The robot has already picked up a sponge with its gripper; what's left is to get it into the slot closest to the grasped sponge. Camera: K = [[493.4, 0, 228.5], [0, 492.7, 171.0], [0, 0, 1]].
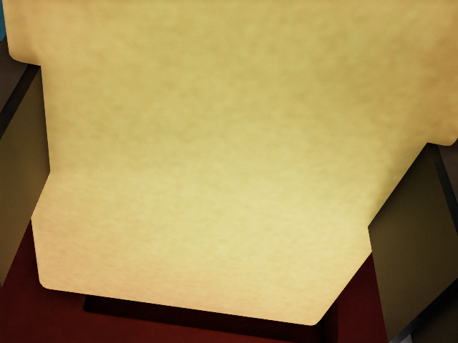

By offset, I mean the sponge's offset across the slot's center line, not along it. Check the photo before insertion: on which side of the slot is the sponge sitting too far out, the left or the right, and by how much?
The left, 9.6 mm
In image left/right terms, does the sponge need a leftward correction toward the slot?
No
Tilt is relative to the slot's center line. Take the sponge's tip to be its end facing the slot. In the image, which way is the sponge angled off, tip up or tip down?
Tip down
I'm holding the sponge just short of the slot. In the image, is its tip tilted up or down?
Down
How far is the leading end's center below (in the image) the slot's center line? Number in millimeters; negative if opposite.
-1.7
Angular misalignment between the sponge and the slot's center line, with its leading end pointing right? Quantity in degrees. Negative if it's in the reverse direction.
1.0
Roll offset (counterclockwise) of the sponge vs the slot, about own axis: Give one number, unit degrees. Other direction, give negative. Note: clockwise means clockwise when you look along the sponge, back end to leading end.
-0.3
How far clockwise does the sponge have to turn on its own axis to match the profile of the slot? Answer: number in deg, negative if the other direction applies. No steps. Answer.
-0.3
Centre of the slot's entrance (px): (217, 289)
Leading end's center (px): (186, 273)
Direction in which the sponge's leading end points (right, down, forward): [-0.19, 0.66, 0.73]
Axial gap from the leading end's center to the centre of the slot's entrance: 7.7 mm
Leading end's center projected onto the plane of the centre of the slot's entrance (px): (182, 281)
